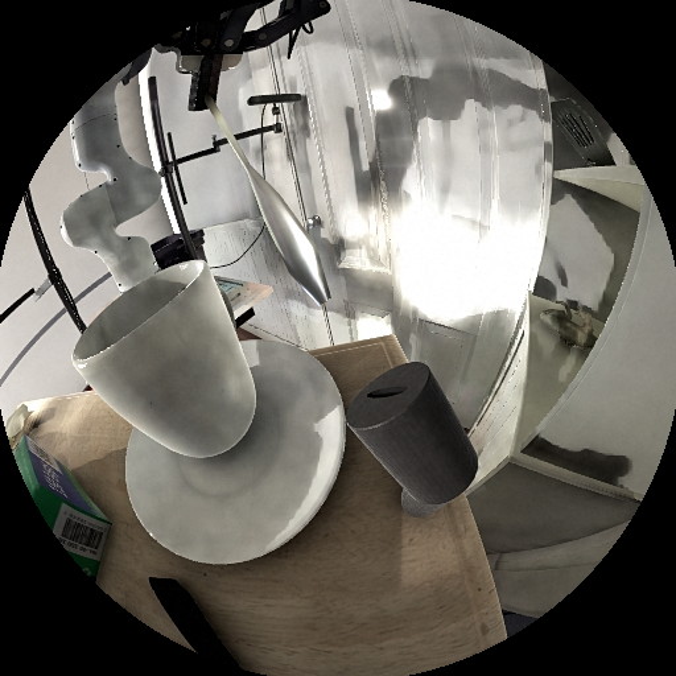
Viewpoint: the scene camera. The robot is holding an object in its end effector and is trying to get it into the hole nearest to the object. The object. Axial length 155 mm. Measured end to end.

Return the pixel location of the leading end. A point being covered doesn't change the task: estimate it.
(325, 302)
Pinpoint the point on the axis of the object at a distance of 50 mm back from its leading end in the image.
(259, 187)
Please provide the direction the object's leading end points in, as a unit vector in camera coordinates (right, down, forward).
[0.49, 0.87, 0.06]
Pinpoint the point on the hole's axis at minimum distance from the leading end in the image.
(321, 304)
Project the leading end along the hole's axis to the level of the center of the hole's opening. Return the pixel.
(387, 389)
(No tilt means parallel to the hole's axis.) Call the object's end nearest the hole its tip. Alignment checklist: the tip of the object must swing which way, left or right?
right
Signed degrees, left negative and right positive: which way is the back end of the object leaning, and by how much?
+7°
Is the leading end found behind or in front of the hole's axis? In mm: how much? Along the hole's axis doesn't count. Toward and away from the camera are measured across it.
behind, 1.0 mm
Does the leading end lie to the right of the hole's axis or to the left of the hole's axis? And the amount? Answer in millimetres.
right, 1.3 mm
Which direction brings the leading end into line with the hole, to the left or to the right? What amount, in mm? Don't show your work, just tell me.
left, 1.3 mm
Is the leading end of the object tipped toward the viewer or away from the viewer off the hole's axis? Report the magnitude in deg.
toward, 4 deg
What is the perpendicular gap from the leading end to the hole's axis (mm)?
1.7 mm
